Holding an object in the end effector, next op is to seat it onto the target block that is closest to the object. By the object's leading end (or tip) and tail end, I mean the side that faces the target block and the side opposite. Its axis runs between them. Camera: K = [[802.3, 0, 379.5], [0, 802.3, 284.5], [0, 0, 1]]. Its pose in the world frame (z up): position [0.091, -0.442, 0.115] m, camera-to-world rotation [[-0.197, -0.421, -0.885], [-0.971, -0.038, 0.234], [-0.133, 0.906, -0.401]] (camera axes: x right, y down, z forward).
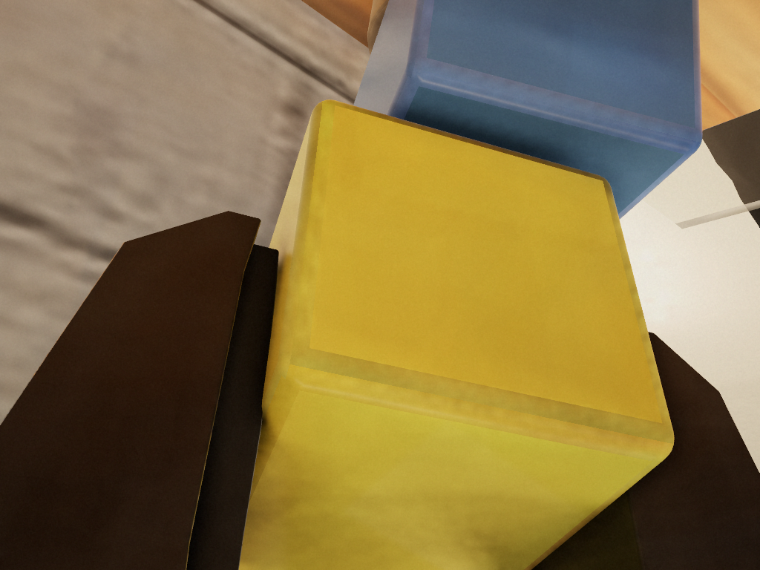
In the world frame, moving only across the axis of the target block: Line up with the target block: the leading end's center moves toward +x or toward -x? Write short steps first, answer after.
Move to the right ≈ 9.0 mm, along [-0.21, -0.98, 0.00]
Move further from the camera ≈ 1.1 mm, along [-0.98, 0.21, 0.00]
x: 9.0 × -0.21 + 1.1 × -0.98 = -3.0 mm
Answer: -x
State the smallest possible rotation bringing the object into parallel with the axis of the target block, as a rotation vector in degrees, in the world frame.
[-9, -16, 0]
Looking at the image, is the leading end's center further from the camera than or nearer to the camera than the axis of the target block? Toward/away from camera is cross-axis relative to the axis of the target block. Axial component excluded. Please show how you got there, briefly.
Leading end at [370, 330], target block at [457, 249]
Gap along the axis ≈ 12.2 mm
Pushed straight on, it lands at [384, 235]
Its miss has a component of 4.2 px nearer to the camera
Scale that way ≈ 3.78 px/mm
Offset = 4.2 / 3.78 = 1.1 mm
Answer: nearer
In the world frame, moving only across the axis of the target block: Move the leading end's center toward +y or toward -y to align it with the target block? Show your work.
Move to the right ≈ 9.0 mm, along [-0.21, -0.98, 0.00]
Move further from the camera ≈ 1.1 mm, along [-0.98, 0.21, 0.00]
y: 9.0 × -0.98 + 1.1 × 0.21 = -8.6 mm
Answer: -y
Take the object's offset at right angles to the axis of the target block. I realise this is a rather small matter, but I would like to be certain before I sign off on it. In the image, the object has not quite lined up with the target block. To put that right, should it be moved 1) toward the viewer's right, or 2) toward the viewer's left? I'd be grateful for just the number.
1
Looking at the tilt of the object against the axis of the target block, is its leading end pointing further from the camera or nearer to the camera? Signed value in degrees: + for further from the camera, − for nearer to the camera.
+18
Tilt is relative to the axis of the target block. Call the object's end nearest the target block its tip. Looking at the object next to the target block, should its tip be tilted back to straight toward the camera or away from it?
Its tip should be tilted back toward the camera.
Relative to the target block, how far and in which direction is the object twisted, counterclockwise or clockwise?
It's twisted 3° clockwise.
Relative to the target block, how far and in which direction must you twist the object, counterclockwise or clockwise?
Twist it 3° counterclockwise.
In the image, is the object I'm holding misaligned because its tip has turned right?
No
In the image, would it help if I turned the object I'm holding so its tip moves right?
Yes
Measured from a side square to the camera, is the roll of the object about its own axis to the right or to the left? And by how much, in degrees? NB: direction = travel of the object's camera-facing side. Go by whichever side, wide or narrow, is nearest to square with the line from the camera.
16 degrees right
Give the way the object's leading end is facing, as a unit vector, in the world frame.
[-0.28, 0.16, -0.95]
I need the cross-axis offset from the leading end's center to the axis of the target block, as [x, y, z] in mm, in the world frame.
[-3.0, -8.6, 0.0]
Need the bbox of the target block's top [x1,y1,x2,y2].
[305, 69, 712, 345]
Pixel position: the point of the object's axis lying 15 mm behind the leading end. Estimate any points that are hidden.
[364, 446]
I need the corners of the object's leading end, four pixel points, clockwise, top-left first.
[318, 86], [614, 171], [400, 471], [207, 435]
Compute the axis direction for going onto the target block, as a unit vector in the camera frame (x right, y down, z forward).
[0.13, -0.91, 0.40]
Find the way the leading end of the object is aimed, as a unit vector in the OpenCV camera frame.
[0.03, -0.75, 0.66]
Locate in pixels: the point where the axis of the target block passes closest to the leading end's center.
[447, 343]
